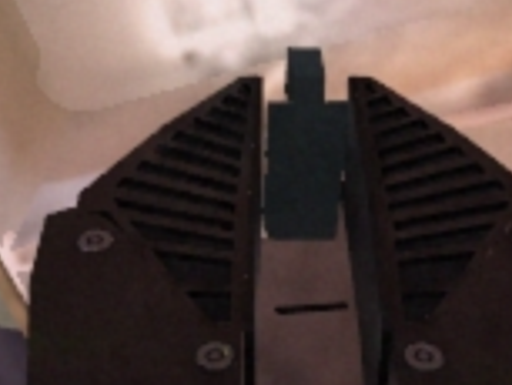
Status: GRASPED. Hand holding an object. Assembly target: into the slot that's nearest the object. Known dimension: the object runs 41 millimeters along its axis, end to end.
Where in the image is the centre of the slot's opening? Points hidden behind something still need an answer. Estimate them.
(311, 308)
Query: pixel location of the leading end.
(300, 241)
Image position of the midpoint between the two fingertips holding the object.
(304, 144)
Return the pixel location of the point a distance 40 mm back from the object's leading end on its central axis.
(308, 58)
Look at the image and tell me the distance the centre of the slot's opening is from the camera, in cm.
20.3 cm
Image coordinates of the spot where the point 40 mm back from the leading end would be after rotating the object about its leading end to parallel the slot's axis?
(268, 59)
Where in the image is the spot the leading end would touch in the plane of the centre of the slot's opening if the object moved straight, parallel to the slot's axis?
(311, 307)
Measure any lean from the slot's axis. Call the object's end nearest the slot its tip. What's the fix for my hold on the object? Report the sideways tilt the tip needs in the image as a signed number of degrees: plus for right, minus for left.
10°
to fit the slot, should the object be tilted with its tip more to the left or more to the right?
right
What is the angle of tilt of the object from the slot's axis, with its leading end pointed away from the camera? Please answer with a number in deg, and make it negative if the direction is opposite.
2
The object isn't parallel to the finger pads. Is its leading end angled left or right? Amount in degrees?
left, 1°
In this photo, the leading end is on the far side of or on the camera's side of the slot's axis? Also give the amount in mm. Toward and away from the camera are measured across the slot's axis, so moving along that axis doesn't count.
far side, 0.2 mm
